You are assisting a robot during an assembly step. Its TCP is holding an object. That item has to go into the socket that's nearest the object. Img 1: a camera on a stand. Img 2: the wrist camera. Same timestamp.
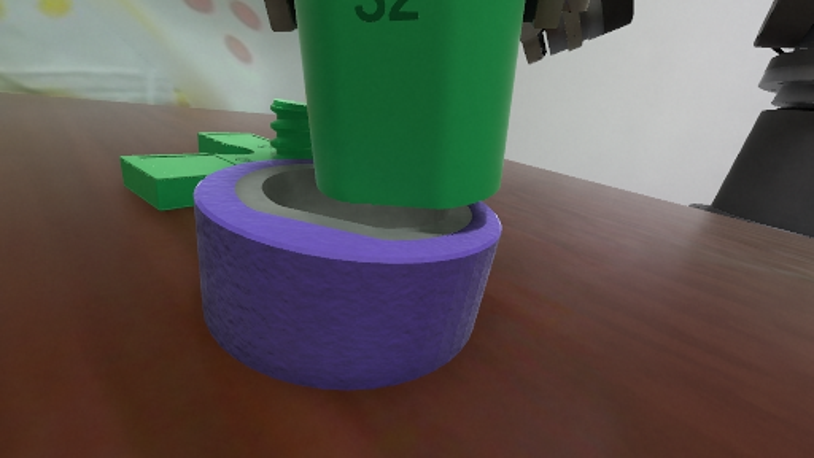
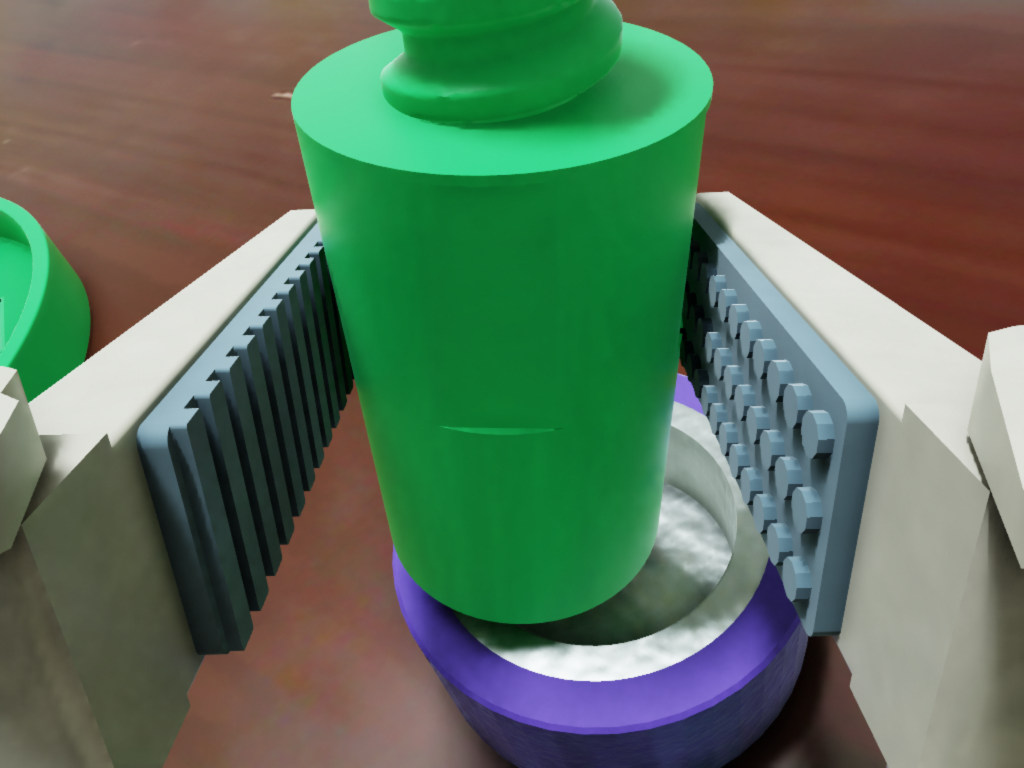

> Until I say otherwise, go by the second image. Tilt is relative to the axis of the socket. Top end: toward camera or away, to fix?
toward
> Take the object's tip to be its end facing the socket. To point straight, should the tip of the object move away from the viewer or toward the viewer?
away
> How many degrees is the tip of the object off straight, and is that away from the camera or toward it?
3°, toward the camera
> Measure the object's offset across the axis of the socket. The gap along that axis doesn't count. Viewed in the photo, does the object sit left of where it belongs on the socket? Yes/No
Yes
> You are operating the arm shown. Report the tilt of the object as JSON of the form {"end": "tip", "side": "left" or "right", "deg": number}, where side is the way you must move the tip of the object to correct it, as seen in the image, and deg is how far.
{"end": "tip", "side": "right", "deg": 9}
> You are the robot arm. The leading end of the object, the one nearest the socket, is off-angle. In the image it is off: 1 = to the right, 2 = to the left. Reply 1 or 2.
2
